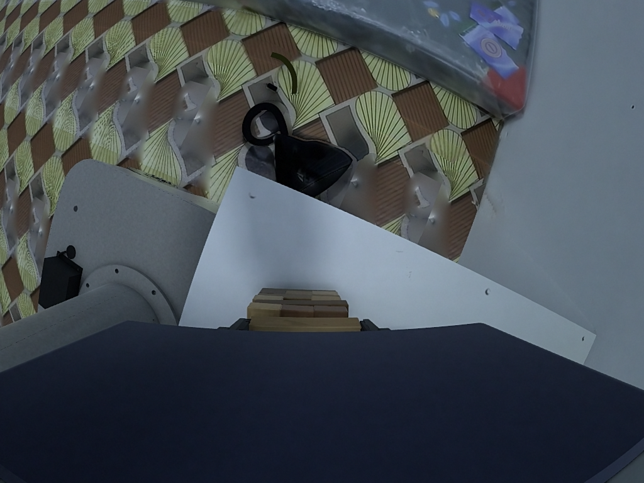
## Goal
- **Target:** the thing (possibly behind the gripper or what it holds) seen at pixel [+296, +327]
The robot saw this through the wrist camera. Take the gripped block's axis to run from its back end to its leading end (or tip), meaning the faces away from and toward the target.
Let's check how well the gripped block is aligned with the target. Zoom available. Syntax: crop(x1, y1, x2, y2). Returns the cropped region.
crop(240, 260, 390, 410)
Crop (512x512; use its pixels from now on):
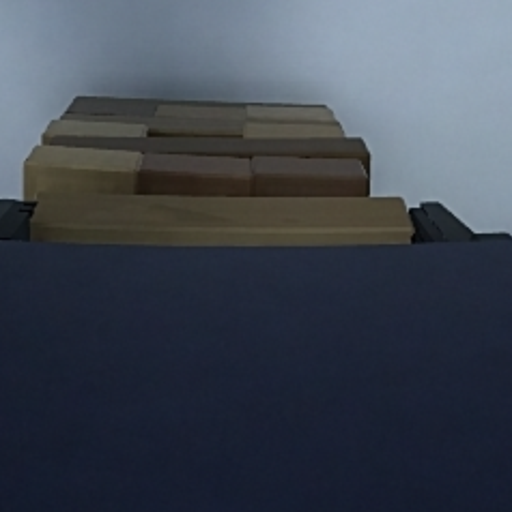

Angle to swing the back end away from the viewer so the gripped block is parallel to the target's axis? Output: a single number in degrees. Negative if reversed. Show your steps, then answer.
If it were straight, the gripped block would be seen about 21° from end-on
It's seen about 29° from end-on
Its back end leans 29 - 21 = 8° away from the viewer, so its leading end points toward the viewer
So: -8

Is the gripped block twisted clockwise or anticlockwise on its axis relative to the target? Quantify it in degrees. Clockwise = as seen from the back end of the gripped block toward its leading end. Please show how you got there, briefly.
Across its leading end, its midline runs from (39, 242) to (399, 247)
Matched to the target, that would run from (39, 239) to (398, 250)
So it's rolled about 1° anticlockwise
So: anticlockwise, 1°

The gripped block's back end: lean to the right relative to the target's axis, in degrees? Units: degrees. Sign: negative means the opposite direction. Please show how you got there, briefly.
Leading end at (219, 248)
10 mm back along its center line: (218, 275)
If it were straight, that would be at (218, 268)
The difference has a component of 0.6 px to the right
At about 5.75 px/mm, that's 0.6 / 5.75 = 0.1 mm
Its back end leans asin(0.1 / 10) = 1° that way, so its leading end points to the left
So: 1

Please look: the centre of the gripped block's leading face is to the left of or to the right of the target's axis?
right

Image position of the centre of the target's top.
(192, 229)

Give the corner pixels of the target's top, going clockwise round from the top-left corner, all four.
(134, 170), (253, 175), (249, 286), (133, 281)

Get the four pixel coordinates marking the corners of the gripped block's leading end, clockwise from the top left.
(35, 189), (403, 195), (394, 297), (43, 292)

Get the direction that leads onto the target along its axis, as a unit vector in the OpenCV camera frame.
[-0.05, -0.06, 1.00]

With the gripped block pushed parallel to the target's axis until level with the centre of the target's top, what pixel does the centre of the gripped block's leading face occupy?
(219, 233)

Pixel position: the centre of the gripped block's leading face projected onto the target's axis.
(191, 244)
